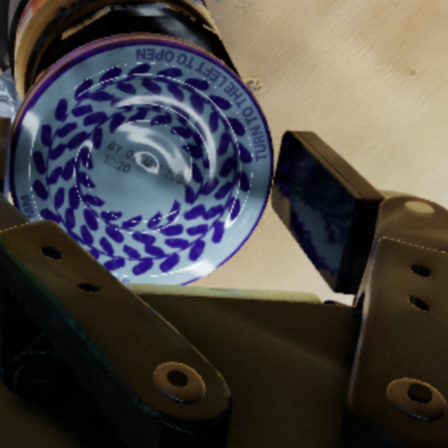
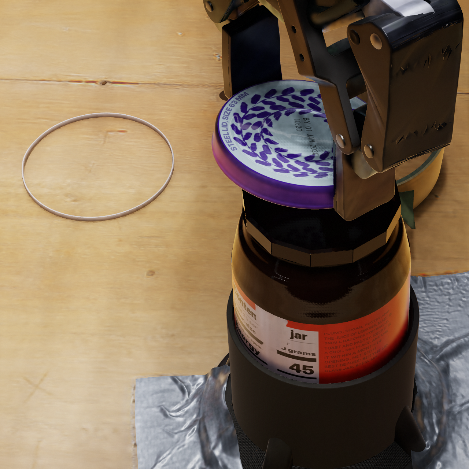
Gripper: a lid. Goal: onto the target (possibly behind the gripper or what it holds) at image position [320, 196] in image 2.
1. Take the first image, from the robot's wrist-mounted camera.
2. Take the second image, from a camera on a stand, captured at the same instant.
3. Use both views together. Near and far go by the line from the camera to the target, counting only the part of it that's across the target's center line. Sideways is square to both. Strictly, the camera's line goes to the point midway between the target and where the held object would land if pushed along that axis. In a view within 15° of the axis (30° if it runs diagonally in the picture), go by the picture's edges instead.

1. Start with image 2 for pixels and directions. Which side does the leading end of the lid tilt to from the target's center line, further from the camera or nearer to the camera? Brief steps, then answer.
Leading end at x=301, y=150
10 mm back along its center line: x=304, y=129
If it were straight, that would be at x=300, y=130
The difference has a component of 1.6 px further from the camera
At about 1.85 px/mm, that's 1.6 / 1.85 = 0.9 mm
Its rear end leans asin(0.9 / 10) = 5° that way, so its leading end points nearer to the camera
So: nearer
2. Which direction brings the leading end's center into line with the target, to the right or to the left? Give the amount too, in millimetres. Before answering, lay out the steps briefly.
Leading end at x=301, y=150, target at x=320, y=196
Gap along the axis ≈ 23.6 mm
Pushed straight on, it lands at x=301, y=196
Its miss has a component of 18.9 px to the left
Scale that way ≈ 2.64 px/mm
Offset = 18.9 / 2.64 = 7.2 mm
So: right, 7.2 mm
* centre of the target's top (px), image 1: x=137, y=109
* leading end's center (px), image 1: x=134, y=162
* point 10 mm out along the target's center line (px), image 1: x=143, y=122
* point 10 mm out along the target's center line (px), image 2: x=320, y=177
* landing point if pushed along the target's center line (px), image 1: x=122, y=128
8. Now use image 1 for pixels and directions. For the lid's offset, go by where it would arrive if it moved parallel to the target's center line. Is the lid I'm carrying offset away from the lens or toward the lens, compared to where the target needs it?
It's offset away from the lens.
